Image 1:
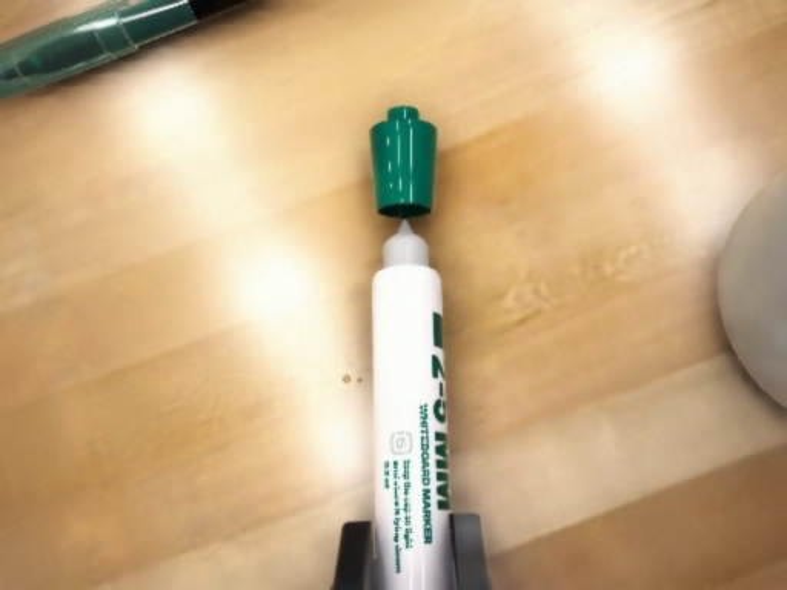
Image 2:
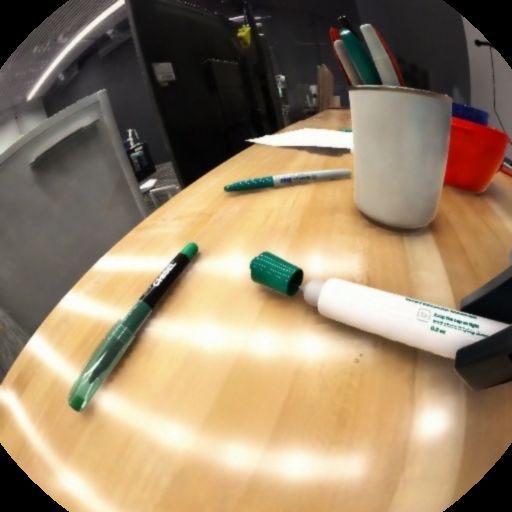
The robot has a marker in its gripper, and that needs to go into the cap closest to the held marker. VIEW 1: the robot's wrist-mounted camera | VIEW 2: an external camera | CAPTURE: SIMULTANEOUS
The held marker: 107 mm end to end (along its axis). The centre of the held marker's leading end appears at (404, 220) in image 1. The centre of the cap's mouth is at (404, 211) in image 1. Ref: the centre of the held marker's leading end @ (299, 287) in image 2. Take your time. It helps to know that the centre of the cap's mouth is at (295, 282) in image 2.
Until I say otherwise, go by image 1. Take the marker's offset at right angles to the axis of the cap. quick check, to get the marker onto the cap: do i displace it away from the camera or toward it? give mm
toward the camera, 2 mm
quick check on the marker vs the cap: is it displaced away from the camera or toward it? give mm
away from the camera, 2 mm
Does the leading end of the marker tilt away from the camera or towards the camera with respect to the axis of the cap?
Away
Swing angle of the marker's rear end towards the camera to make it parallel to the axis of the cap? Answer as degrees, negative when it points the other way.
-9
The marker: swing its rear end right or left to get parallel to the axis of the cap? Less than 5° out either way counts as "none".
none
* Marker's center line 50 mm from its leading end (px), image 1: (410, 410)
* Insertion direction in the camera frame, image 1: [-0.01, -0.99, 0.15]
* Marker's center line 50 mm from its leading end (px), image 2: (400, 318)
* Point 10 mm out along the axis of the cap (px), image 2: (312, 291)
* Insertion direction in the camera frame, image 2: [-0.73, -0.32, 0.60]
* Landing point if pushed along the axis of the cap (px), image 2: (295, 285)
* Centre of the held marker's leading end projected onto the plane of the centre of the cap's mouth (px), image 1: (404, 212)
